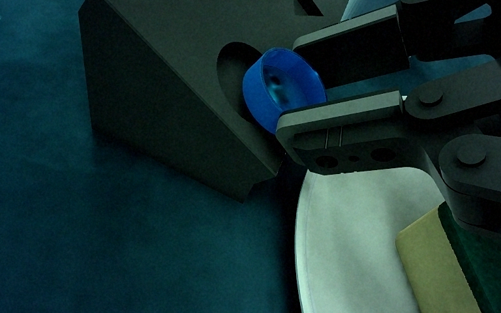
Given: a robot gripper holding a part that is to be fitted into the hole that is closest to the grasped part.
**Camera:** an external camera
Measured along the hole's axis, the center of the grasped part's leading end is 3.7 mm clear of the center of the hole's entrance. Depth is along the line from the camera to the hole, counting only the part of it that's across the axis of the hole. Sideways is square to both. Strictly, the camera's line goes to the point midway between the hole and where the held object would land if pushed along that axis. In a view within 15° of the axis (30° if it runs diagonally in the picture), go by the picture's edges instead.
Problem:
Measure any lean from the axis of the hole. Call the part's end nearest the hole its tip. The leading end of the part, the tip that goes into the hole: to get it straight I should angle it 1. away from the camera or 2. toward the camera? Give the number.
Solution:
2
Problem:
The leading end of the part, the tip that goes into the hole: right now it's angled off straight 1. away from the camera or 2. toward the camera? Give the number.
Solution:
1
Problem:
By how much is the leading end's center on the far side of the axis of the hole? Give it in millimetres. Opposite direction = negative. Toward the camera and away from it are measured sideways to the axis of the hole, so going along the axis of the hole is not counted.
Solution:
2.8
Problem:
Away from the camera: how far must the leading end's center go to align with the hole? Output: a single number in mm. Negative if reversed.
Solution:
-2.8
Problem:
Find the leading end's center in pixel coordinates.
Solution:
(276,100)
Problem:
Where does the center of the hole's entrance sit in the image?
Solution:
(252,83)
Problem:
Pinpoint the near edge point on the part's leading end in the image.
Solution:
(252,116)
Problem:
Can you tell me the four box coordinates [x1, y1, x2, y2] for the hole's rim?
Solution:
[216, 41, 283, 126]
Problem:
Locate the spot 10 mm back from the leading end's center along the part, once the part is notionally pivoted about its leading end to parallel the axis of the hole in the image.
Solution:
(298,89)
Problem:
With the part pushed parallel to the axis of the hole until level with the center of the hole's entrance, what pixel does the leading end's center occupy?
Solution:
(269,104)
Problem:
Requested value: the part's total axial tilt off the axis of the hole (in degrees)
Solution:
9°
